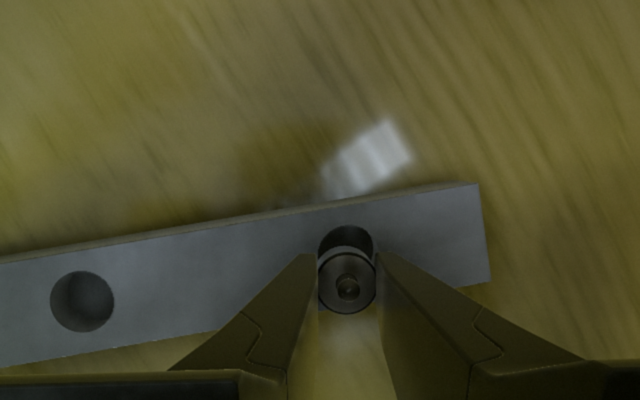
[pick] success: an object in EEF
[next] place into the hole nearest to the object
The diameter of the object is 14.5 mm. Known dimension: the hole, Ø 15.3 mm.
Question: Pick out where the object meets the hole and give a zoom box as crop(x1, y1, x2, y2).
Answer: crop(260, 180, 440, 360)
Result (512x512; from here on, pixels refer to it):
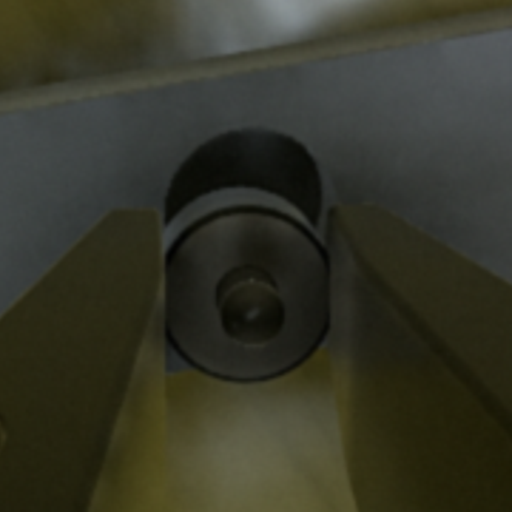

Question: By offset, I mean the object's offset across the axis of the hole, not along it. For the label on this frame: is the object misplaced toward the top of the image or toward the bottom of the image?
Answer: Bottom

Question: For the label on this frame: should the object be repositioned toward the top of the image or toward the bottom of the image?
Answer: Top

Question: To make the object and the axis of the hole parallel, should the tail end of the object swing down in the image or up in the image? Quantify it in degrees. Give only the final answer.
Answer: up, 1°

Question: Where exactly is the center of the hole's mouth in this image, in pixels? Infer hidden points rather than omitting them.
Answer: [251, 215]

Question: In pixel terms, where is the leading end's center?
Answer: [238, 269]

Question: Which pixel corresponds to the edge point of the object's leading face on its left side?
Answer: [153, 269]

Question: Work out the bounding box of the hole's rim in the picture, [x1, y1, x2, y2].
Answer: [164, 129, 338, 301]

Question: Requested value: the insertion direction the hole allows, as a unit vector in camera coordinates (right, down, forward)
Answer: [-0.05, -0.08, 1.00]

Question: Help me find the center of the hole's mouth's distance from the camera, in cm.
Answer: 12.0 cm

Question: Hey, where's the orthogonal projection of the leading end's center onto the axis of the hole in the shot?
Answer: [254, 221]

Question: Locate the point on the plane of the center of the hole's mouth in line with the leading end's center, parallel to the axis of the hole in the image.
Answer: [235, 262]
